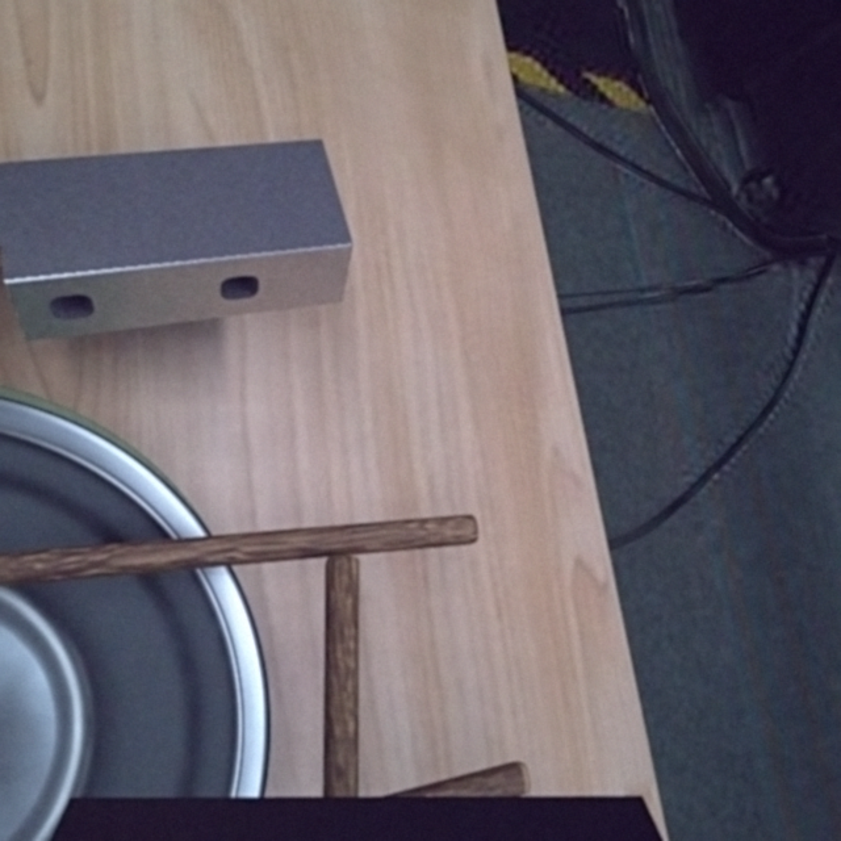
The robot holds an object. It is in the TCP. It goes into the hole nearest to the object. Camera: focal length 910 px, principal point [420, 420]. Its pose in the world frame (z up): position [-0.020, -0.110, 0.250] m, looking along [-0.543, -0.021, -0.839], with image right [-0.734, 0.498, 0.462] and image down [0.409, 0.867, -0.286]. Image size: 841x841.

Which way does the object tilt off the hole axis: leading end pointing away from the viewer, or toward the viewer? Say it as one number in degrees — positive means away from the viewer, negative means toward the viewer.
+0.6

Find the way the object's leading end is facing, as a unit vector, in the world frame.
[-0.59, -0.80, -0.14]

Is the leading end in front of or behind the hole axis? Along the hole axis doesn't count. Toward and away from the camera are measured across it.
Behind

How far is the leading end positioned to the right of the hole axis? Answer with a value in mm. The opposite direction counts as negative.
+9

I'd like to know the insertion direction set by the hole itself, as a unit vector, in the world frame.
[-0.39, -0.89, -0.23]

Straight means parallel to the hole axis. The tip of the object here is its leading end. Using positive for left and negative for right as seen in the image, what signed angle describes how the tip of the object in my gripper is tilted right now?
-13.5°

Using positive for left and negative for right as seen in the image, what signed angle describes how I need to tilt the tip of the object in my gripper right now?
13.5°

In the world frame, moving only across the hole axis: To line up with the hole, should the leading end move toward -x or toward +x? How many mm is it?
+x, 10 mm

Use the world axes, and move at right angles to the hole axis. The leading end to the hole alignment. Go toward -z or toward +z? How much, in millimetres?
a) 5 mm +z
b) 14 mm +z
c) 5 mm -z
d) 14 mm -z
a

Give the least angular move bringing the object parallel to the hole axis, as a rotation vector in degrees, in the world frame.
[3, -5, 12]

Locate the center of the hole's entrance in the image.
[239, 288]

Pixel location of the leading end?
[342, 559]

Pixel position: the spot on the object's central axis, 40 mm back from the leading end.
[340, 752]

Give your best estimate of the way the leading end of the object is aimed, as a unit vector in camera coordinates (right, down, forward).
[-0.03, -0.89, 0.45]

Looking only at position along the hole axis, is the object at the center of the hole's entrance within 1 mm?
No

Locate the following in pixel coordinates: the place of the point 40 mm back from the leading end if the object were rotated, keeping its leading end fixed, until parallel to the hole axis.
[387, 745]

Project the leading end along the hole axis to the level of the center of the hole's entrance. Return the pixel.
[279, 303]
